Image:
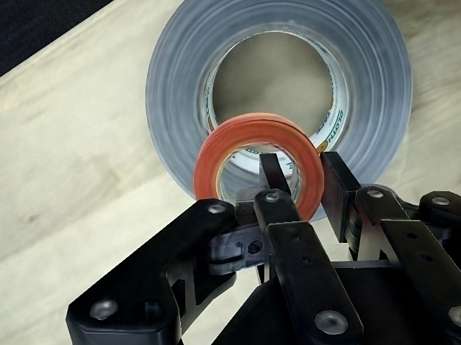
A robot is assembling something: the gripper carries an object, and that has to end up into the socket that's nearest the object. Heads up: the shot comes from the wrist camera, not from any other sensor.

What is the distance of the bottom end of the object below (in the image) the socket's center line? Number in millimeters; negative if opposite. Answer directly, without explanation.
22
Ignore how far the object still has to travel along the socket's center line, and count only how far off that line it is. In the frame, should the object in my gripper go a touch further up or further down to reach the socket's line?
up
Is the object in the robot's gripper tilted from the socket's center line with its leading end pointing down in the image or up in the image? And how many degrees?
4° down
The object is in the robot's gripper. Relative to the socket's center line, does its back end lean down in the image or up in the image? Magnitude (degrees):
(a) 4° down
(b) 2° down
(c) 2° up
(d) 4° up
d
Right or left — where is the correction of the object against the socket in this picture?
Right
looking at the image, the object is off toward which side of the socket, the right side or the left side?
the left side
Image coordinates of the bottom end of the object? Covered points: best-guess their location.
(256,171)
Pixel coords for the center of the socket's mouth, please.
(275,107)
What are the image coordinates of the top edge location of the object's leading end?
(257,111)
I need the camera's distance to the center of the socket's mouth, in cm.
21.3 cm
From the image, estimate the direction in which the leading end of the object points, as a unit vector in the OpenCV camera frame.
[-0.01, -0.28, 0.96]
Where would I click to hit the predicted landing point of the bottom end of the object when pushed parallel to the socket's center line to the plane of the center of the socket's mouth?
(256,147)
